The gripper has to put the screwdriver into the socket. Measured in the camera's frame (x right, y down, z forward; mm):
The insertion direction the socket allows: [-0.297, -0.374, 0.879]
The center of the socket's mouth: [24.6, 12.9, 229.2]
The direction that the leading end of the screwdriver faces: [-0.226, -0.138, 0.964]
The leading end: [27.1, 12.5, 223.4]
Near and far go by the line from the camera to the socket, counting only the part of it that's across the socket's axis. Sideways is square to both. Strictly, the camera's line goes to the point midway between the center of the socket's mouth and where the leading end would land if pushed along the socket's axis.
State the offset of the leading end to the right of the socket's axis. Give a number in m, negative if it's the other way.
0.002
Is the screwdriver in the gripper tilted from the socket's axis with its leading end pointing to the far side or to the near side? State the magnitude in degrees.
14 degrees to the far side
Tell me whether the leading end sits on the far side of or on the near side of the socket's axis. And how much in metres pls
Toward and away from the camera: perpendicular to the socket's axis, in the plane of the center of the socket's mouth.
0.001 m to the near side
